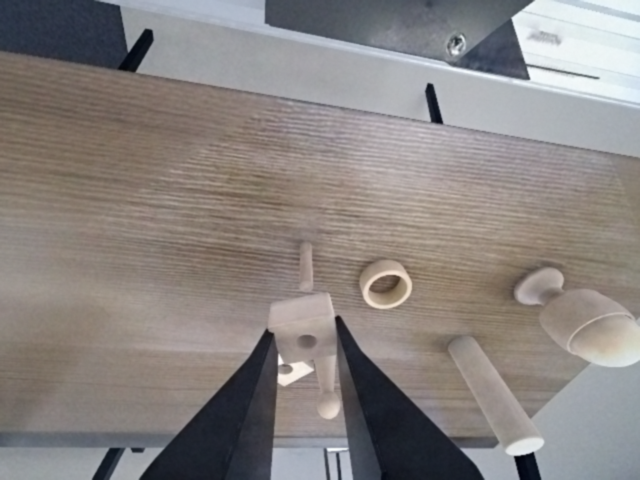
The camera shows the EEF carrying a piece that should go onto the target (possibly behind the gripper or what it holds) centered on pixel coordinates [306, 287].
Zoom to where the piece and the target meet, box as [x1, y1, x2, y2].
[250, 260, 350, 360]
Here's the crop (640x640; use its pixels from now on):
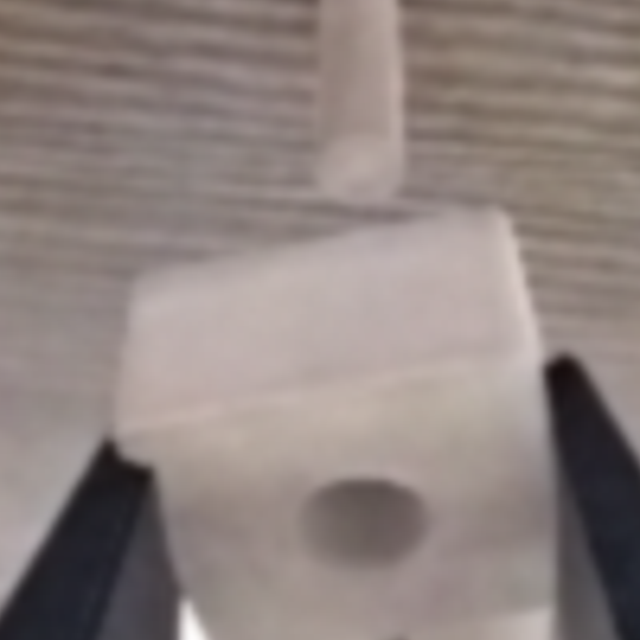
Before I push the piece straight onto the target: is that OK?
Yes. It's lined up and straight, so guide it straight on.
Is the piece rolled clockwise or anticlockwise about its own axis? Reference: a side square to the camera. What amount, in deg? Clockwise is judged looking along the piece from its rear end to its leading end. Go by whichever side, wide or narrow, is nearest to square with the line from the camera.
12 deg anticlockwise
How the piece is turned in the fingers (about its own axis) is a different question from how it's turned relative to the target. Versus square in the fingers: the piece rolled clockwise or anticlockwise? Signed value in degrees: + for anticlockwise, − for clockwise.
10
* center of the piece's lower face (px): (358, 362)
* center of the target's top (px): (360, 173)
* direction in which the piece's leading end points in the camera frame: [-0.07, -0.50, 0.87]
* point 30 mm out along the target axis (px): (361, 421)
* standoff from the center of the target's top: 24 mm
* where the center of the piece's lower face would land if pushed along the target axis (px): (357, 170)
